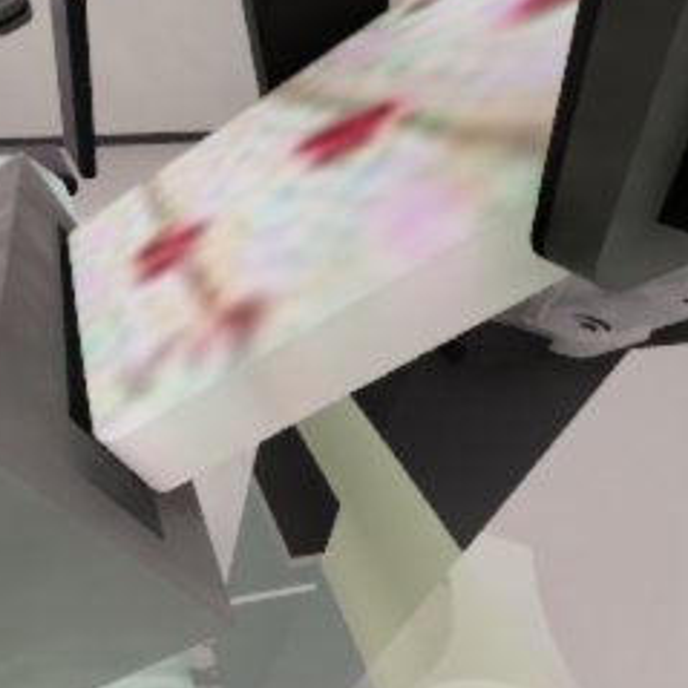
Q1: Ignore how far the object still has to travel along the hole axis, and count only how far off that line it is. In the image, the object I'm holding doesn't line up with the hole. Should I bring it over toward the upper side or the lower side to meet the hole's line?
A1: upper
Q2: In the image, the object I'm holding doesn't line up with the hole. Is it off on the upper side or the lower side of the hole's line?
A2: lower
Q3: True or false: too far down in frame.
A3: True
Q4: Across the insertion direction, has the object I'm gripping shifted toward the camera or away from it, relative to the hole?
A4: It has shifted toward the camera.
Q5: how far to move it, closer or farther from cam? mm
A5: farther, 7 mm
